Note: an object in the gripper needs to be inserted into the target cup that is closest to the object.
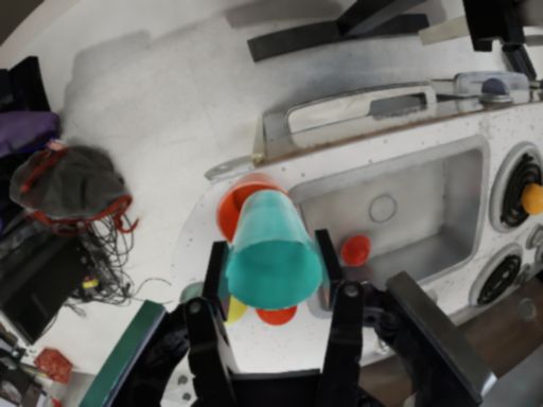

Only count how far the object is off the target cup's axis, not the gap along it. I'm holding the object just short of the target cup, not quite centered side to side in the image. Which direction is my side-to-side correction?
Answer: Leftward.
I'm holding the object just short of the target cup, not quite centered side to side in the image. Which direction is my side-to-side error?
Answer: Rightward.
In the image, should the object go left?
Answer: Yes
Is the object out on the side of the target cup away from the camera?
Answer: No
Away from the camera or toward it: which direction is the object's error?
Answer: Toward the camera.
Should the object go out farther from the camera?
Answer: Yes
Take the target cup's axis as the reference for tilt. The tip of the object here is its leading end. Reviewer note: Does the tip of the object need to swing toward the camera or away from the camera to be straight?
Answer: The tip needs to swing 2.3° away from the camera.
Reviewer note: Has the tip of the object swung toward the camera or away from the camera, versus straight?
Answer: The tip has swung 2.3° toward the camera.
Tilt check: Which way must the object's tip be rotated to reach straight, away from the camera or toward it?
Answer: The tip must be rotated 2.3° away from the camera.
